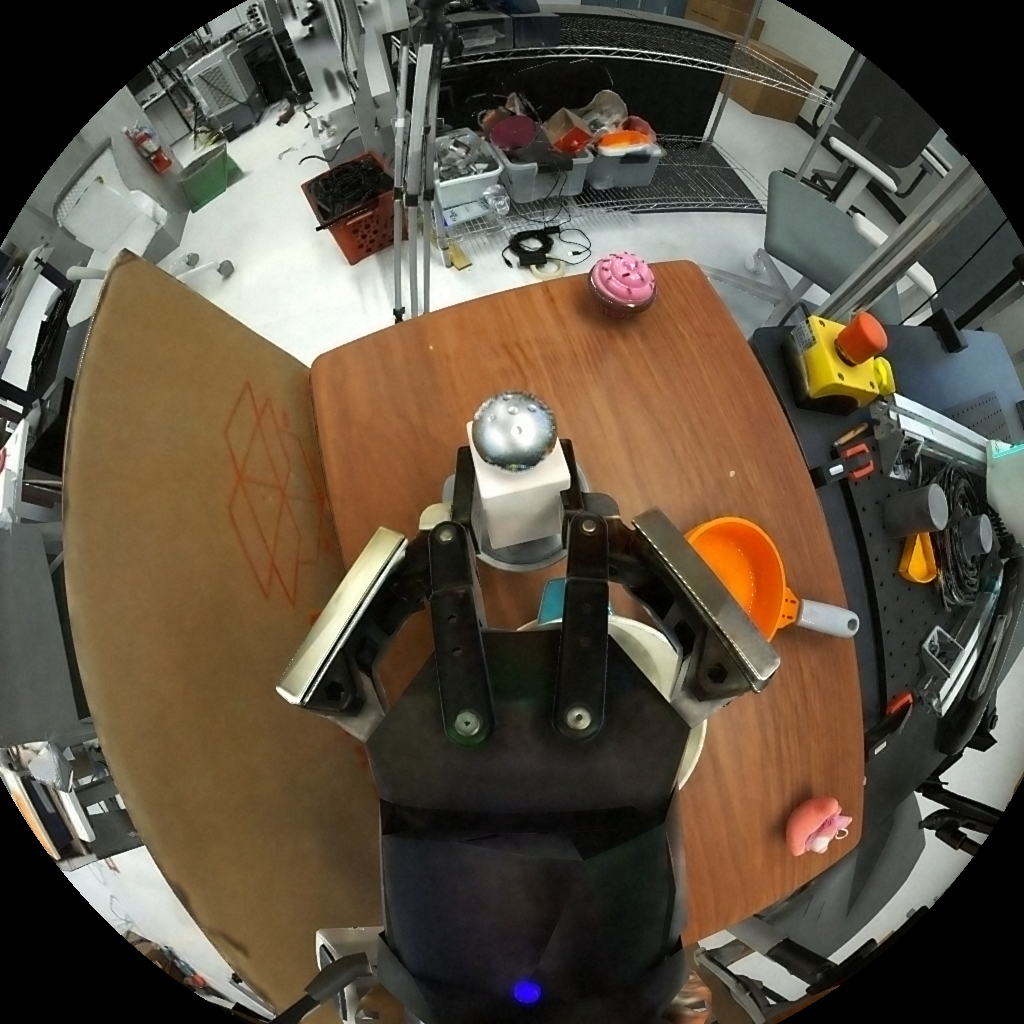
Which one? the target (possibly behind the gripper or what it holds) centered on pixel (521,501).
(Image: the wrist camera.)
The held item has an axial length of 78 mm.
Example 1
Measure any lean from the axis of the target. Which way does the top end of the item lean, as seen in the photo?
Left
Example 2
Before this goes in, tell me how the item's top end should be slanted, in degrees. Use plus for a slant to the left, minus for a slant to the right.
-2°
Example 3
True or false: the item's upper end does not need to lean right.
false
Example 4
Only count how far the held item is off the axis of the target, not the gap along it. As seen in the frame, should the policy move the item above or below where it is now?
Above
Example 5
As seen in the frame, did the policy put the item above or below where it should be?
Below
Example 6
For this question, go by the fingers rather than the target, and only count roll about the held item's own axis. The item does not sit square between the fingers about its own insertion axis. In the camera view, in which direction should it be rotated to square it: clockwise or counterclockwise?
Clockwise
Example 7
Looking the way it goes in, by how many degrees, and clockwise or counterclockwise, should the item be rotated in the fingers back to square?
It should be rotated 10° clockwise back to square.
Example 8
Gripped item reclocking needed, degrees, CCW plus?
-10°
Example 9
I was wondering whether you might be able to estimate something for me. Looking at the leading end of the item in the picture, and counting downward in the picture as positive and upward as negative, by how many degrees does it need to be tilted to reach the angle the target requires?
-9°
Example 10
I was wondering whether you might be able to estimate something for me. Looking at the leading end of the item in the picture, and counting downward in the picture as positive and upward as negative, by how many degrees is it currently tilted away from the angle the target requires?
+9°
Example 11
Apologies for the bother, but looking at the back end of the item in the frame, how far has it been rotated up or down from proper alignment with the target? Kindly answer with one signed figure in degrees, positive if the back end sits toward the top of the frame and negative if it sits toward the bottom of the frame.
+9°
